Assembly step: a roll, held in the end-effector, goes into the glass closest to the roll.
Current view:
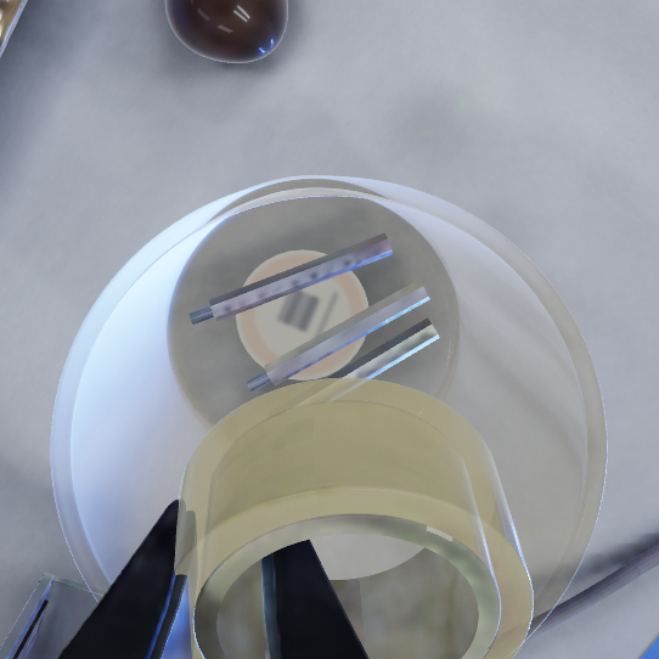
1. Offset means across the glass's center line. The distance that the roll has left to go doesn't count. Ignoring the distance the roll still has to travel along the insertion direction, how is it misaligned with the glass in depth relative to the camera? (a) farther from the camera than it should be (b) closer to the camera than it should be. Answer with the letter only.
a
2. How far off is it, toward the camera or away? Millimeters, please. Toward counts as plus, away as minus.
-3.0 mm
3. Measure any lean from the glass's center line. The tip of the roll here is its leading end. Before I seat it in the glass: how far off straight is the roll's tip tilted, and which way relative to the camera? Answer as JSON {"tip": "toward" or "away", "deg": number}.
{"tip": "toward", "deg": 23}
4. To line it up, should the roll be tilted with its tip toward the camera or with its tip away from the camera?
Tilt it 23° with its tip away from the camera.
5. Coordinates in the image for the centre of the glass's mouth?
[331, 451]
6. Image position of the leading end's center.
[339, 503]
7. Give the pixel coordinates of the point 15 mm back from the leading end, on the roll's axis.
[346, 607]
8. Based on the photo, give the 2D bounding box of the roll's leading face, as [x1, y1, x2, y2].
[179, 375, 497, 610]
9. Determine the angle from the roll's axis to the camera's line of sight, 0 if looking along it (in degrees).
47 deg
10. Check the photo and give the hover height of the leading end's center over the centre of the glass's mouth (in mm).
10.5 mm
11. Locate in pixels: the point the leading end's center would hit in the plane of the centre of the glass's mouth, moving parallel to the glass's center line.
[334, 471]
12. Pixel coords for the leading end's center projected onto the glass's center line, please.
[335, 480]
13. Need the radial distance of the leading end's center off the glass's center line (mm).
3.0 mm
